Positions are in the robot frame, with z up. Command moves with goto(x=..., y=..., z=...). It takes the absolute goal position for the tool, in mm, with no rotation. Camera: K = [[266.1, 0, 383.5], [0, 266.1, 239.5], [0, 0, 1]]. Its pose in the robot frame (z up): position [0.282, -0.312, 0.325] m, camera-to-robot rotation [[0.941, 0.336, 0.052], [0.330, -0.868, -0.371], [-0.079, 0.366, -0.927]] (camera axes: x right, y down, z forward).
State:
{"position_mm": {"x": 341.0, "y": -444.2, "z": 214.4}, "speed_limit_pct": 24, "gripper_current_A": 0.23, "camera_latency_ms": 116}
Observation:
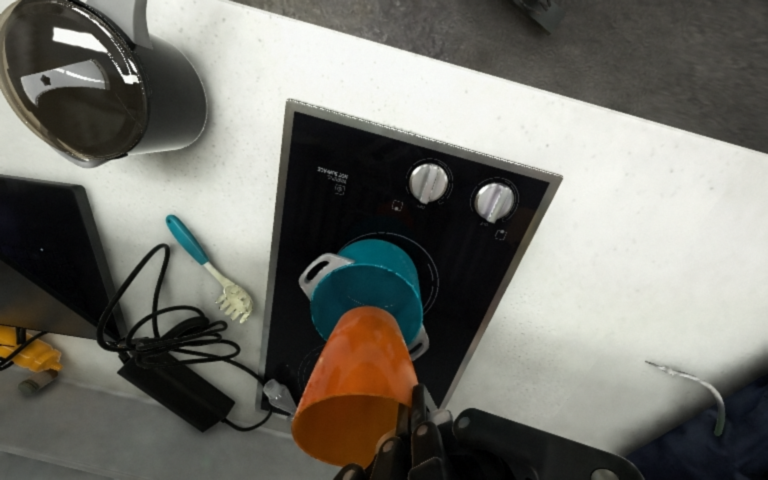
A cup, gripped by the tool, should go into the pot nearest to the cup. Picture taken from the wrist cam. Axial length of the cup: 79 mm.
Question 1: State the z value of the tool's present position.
214.4 mm
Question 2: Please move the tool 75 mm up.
goto(x=341.0, y=-444.2, z=289.4)
